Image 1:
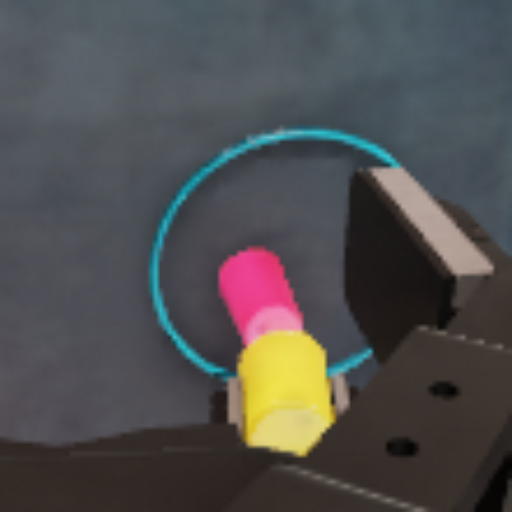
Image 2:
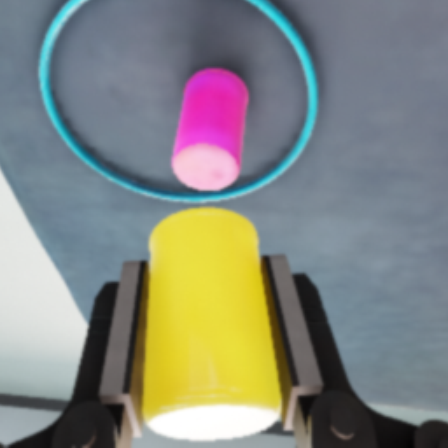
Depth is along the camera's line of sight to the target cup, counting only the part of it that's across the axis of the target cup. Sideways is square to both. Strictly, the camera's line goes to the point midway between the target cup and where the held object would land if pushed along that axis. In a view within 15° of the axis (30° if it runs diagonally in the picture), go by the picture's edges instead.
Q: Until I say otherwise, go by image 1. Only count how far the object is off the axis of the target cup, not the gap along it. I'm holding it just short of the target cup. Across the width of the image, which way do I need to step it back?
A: To the right.
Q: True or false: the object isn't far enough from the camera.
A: True
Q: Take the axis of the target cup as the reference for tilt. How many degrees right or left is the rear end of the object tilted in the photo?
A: 8° left.
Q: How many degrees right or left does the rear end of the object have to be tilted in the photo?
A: 8° right.
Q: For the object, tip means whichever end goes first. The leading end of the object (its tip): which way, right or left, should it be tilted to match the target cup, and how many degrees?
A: Left, 8°
